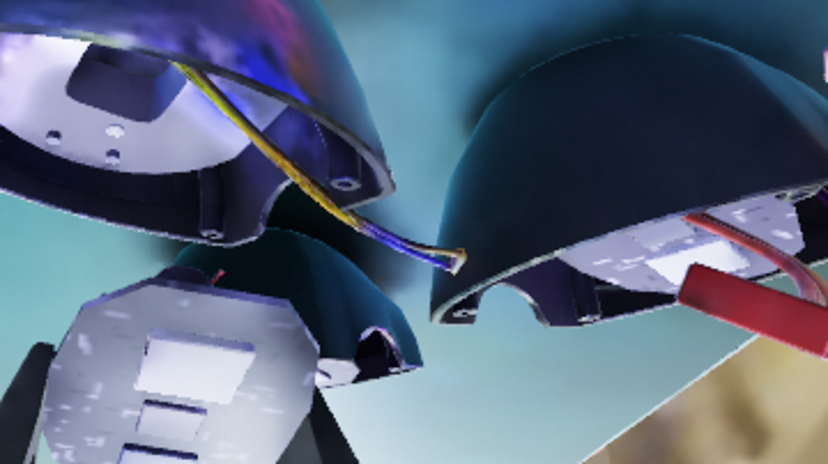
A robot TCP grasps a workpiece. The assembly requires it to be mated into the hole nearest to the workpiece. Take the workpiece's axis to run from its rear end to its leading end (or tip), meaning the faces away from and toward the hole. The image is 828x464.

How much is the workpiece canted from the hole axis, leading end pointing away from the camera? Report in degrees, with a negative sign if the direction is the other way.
12
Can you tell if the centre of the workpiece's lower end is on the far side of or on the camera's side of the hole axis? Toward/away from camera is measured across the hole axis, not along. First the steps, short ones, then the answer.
Leading end at x=182, y=282, hole at x=125, y=84
Gap along the axis ≈ 36.0 mm
Pushed straight in, it lands at x=194, y=125
Its miss has a component of 33.5 px away from the camera
Scale that way ≈ 3.0 px/mm
Offset = 33.5 / 3.0 = 11.2 mm
=> far side
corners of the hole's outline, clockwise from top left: x=94, y=33, x=196, y=71, x=152, y=127, x=58, y=95
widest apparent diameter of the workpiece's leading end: 65 px
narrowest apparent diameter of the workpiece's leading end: 39 px
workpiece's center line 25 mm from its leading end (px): x=173, y=409
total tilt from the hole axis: 12 degrees
